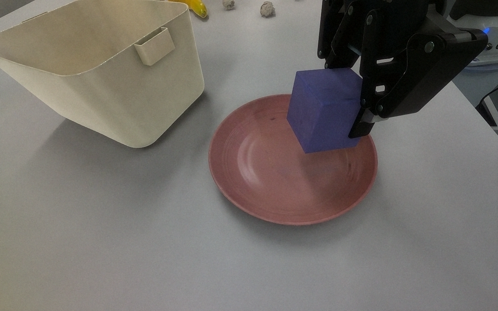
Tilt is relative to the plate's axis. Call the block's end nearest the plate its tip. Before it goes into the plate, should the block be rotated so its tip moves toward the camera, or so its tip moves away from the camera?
It should be rotated so its tip moves away from the camera.

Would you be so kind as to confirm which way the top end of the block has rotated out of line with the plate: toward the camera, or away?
Away

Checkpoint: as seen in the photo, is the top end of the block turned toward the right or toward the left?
right

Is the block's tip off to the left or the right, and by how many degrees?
The left, 5°

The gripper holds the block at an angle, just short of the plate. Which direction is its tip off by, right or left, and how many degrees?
Left, 5 degrees

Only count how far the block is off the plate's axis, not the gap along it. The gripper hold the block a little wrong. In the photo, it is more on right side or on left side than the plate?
Right side

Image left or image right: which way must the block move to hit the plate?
Image left
